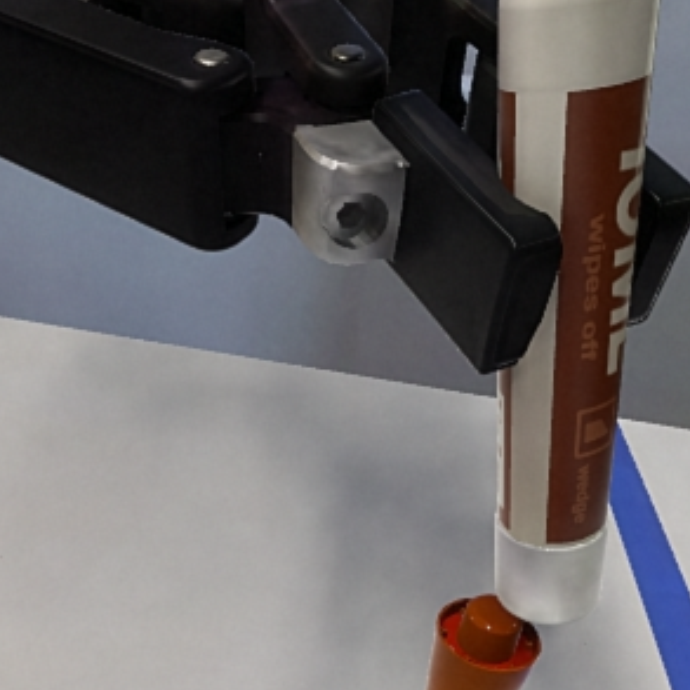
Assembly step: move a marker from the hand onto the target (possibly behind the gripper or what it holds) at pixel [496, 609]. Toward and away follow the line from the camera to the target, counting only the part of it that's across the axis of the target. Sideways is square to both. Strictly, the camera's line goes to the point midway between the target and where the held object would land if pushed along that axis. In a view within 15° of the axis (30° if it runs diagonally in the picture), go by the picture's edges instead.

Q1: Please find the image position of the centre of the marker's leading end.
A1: (547, 590)
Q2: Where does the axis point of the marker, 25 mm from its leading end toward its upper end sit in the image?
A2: (553, 472)
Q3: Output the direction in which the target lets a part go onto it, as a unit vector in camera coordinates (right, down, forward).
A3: [-0.12, 0.80, 0.58]
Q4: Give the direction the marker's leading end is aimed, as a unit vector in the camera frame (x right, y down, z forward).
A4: [0.14, 0.80, 0.59]
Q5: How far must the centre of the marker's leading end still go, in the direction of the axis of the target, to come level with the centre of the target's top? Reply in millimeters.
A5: 2.7 mm
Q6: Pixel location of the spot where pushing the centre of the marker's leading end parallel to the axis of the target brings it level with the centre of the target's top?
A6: (542, 601)
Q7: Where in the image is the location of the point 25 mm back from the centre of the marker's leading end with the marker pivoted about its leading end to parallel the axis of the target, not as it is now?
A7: (593, 471)
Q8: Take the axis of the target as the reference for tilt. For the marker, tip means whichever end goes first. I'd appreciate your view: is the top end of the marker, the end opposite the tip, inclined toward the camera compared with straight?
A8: Yes
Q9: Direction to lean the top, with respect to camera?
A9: Away from the camera.
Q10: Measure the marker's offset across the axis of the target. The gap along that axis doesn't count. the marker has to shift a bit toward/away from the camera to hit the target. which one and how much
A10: toward, 6.8 mm
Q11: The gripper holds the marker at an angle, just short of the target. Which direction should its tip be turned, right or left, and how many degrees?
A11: Left, 13 degrees
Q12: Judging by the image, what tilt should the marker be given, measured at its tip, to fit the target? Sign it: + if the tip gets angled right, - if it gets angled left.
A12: -13°
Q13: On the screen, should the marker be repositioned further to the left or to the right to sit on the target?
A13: It should be repositioned further to the left.
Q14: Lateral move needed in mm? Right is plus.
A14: -6.9 mm
